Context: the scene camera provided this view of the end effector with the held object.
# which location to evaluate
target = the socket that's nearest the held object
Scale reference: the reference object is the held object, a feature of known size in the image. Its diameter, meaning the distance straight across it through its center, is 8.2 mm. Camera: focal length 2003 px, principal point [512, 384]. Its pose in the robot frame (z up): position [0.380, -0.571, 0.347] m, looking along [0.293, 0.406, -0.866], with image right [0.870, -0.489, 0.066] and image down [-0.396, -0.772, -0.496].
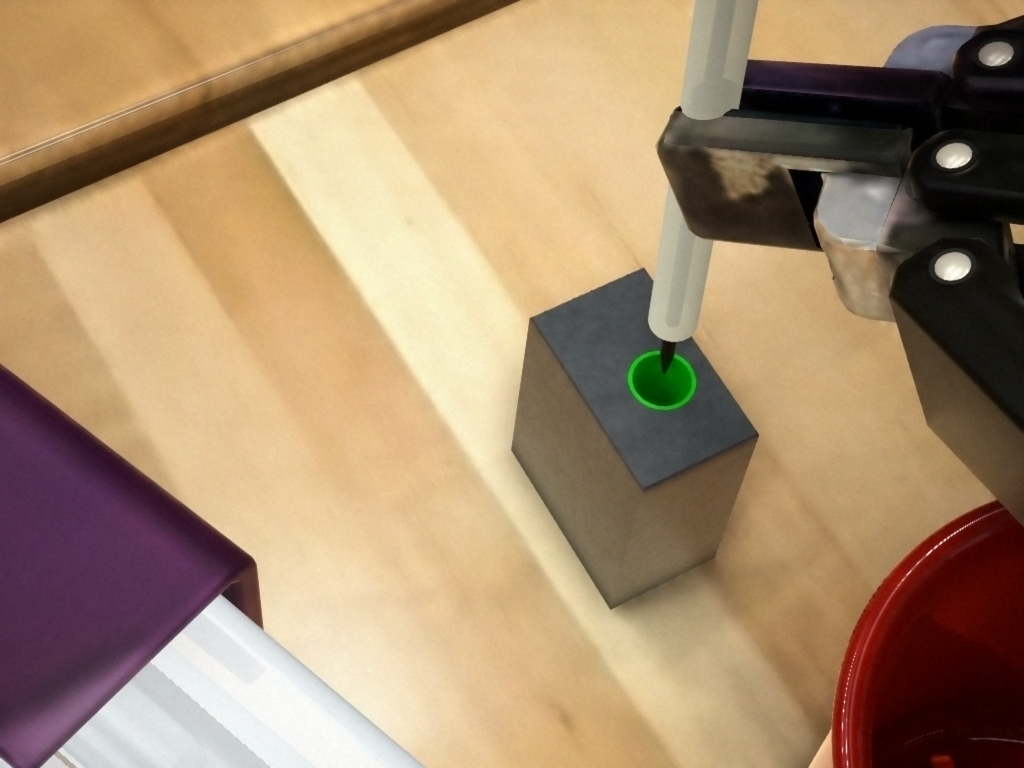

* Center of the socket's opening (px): [662, 380]
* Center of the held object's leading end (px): [664, 371]
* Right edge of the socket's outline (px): [691, 387]
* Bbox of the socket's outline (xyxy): [632, 354, 691, 406]
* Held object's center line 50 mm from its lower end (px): [693, 197]
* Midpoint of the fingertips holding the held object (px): [695, 147]
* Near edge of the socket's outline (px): [655, 405]
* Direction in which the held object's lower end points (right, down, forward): [-0.02, 0.52, 0.85]
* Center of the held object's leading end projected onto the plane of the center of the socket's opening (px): [662, 378]

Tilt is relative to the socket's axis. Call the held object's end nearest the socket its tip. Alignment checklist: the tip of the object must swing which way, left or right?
left

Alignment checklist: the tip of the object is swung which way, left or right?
right

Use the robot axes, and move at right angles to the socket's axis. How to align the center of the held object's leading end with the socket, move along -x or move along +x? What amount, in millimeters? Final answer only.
-x, 0.2 mm

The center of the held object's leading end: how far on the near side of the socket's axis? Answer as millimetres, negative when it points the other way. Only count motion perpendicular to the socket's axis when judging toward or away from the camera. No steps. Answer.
-0.3

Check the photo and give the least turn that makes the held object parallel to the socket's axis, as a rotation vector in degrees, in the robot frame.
[2, 1, 0]

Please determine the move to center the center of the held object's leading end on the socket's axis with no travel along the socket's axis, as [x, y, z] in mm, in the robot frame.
[-0.2, -0.2, 0.0]

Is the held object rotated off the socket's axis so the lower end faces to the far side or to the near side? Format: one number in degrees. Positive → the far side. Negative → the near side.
-1

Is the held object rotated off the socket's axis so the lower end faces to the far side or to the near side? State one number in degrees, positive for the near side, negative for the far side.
1
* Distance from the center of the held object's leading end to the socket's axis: 0.3 mm
